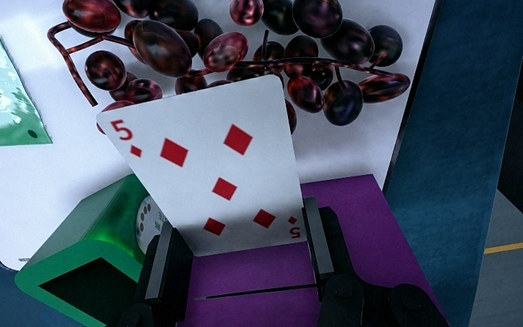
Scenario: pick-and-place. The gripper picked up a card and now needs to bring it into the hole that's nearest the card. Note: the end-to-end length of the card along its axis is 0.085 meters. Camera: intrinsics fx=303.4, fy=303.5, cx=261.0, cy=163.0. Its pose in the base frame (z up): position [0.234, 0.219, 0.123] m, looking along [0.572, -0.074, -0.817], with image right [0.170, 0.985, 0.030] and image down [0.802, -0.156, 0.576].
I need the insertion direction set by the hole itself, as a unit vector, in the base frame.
[1.00, 0.00, 0.00]
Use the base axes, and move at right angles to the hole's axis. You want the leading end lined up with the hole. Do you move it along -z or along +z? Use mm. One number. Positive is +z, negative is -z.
13.0
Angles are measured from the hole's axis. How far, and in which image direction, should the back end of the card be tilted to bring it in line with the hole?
4° to the right
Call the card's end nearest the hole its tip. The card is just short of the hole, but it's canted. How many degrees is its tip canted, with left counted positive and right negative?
-4°
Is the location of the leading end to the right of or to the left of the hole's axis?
Left
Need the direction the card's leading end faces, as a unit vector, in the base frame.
[0.99, 0.04, -0.14]
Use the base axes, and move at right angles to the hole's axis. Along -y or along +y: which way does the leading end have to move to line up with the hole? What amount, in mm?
4.1 mm +y
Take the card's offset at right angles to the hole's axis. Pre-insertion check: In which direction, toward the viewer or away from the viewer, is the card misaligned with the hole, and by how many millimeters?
Away from the viewer, 13.6 mm
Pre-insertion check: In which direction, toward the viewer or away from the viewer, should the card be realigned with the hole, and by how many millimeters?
Toward the viewer, 13.6 mm
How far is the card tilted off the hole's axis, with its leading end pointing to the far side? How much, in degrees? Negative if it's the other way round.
7
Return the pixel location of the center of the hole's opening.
x=265, y=290
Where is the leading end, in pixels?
x=250, y=248
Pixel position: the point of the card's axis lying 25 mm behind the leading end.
x=237, y=217
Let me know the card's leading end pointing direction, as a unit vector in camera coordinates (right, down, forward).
[0.20, 0.71, 0.68]
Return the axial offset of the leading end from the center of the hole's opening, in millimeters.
15.0
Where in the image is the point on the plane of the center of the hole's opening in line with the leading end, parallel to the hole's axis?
x=256, y=267
